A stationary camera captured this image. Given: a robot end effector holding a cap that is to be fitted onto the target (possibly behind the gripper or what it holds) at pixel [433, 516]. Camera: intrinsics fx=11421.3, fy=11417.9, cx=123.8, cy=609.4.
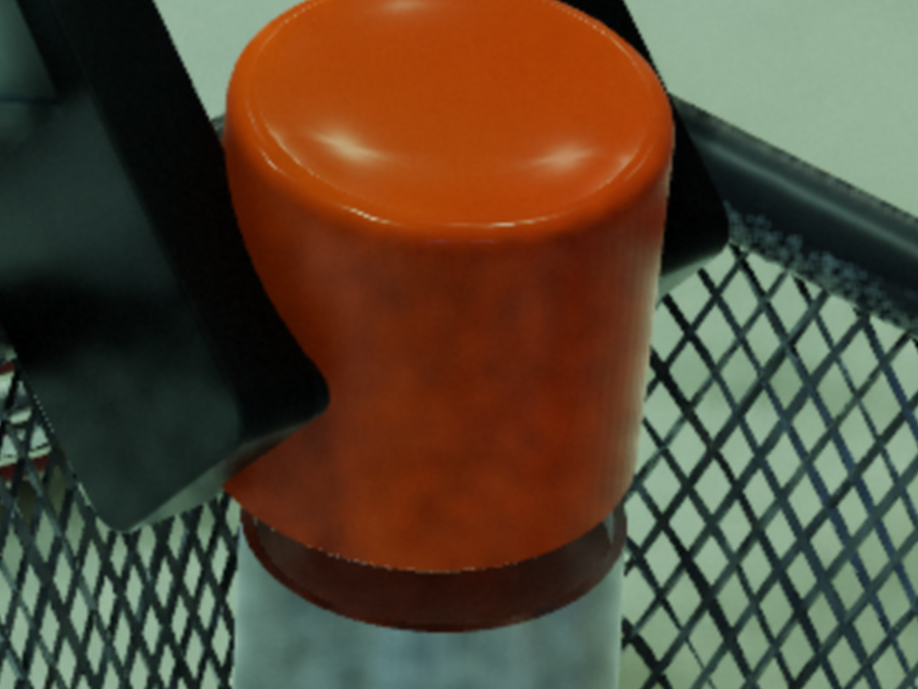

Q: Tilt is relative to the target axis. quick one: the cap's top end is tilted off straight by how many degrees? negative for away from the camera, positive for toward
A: +3°

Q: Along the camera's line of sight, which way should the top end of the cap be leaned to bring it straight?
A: Away from the camera

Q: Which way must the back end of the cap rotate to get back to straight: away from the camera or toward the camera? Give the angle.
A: Away from the camera, 3°

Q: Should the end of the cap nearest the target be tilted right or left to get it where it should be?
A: right

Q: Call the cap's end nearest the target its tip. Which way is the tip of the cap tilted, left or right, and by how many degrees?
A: Left, 3 degrees

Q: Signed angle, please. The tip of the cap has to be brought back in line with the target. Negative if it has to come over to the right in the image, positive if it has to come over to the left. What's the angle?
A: -3°

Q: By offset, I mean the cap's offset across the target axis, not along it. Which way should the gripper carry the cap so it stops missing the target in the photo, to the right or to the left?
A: It should carry it to the right.

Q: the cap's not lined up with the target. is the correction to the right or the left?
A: to the right

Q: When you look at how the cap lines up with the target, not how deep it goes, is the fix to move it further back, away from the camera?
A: No

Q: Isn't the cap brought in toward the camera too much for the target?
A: No
